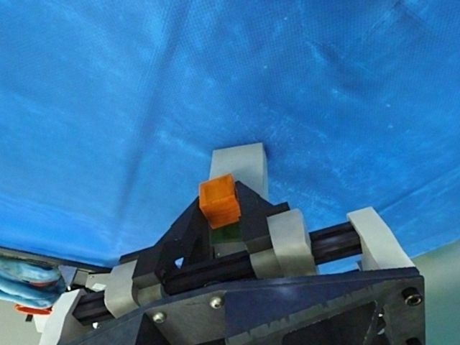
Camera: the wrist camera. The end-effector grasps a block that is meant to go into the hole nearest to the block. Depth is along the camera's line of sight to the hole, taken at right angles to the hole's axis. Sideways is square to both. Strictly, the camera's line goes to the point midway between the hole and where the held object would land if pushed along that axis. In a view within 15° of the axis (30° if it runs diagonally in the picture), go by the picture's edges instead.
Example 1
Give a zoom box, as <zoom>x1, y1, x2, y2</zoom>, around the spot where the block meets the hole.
<zoom>180, 170, 280, 270</zoom>
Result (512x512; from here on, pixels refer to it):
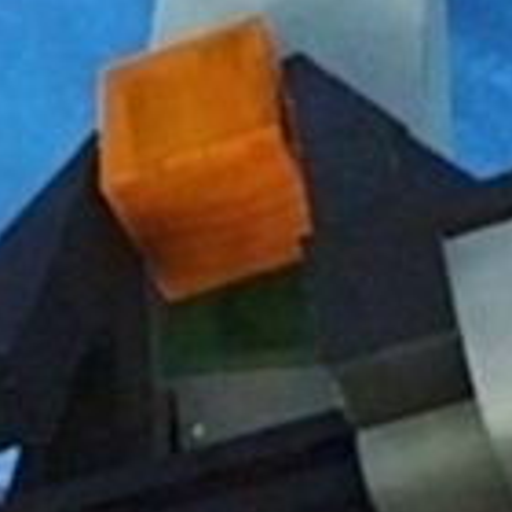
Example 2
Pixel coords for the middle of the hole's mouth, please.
[272, 267]
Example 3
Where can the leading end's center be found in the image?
[244, 213]
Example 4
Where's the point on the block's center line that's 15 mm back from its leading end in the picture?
[209, 143]
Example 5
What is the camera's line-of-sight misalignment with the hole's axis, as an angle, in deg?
34
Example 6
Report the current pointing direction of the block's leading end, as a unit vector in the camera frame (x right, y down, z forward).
[0.33, 0.74, 0.59]
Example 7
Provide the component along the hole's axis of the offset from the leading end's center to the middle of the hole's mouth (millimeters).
4.3
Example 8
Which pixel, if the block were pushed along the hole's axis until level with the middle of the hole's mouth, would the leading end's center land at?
[252, 228]
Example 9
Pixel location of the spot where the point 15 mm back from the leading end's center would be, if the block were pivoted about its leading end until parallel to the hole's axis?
[215, 156]
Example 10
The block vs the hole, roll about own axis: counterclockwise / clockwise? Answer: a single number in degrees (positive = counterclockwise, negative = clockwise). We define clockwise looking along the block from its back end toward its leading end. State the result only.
+12
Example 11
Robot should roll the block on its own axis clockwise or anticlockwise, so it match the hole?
clockwise
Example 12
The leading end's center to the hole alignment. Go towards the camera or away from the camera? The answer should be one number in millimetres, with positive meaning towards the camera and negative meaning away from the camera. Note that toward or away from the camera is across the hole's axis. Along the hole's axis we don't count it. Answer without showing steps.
+7.7
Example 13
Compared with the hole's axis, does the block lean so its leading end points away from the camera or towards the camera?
Towards
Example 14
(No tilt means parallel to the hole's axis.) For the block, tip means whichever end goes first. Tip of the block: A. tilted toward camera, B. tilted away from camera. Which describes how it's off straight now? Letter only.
A
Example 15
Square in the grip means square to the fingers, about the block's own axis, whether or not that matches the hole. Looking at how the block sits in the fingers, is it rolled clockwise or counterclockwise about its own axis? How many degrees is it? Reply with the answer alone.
1° counterclockwise
